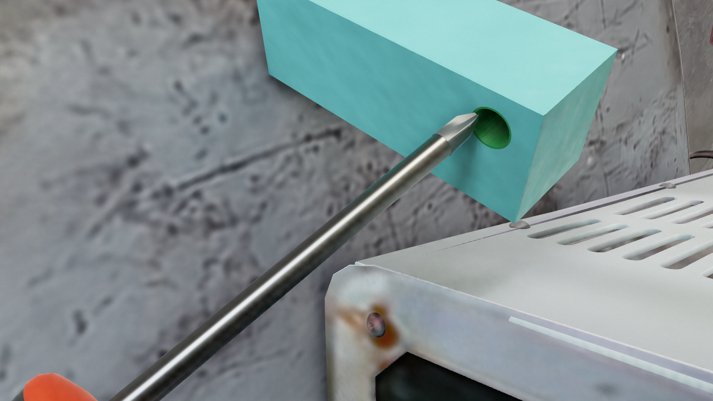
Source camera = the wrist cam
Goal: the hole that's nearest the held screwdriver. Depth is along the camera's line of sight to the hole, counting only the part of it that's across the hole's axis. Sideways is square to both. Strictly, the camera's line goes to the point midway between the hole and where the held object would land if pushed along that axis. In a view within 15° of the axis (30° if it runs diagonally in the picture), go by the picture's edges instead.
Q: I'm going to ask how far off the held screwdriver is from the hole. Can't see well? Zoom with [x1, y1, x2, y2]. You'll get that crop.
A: [410, 70, 530, 190]
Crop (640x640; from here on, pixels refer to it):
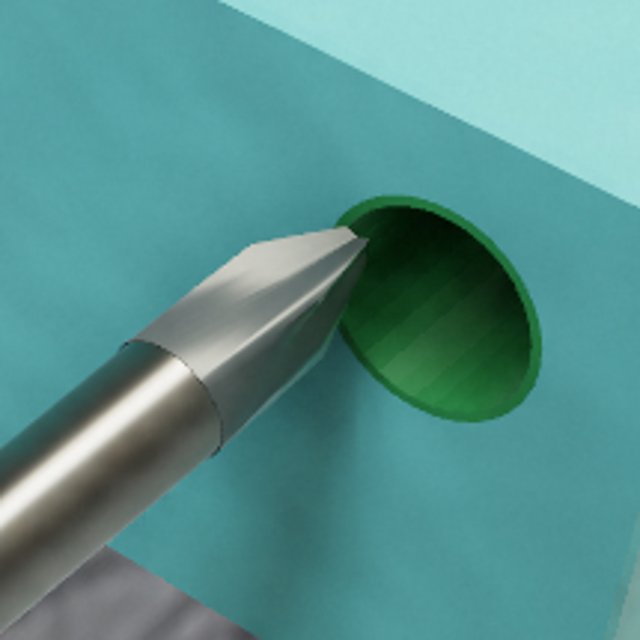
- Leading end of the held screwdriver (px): (356, 243)
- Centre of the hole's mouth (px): (429, 310)
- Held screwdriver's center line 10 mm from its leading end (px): (200, 373)
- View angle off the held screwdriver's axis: 55 degrees
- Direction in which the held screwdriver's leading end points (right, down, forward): [0.73, -0.59, 0.35]
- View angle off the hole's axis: 48 degrees
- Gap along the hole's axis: 0.6 mm
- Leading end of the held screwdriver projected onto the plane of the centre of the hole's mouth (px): (365, 236)

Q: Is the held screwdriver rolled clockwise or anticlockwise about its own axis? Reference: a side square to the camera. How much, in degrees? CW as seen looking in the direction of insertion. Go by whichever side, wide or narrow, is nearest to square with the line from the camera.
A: 31 degrees anticlockwise

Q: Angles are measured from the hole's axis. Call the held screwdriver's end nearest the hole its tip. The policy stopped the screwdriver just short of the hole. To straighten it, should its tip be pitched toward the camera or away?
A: Its tip should be pitched away from the camera.

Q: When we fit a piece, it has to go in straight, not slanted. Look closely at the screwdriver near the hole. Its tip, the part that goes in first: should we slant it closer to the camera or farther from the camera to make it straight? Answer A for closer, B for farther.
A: B

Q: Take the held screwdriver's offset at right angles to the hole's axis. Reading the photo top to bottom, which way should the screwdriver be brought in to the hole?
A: Toward the bottom
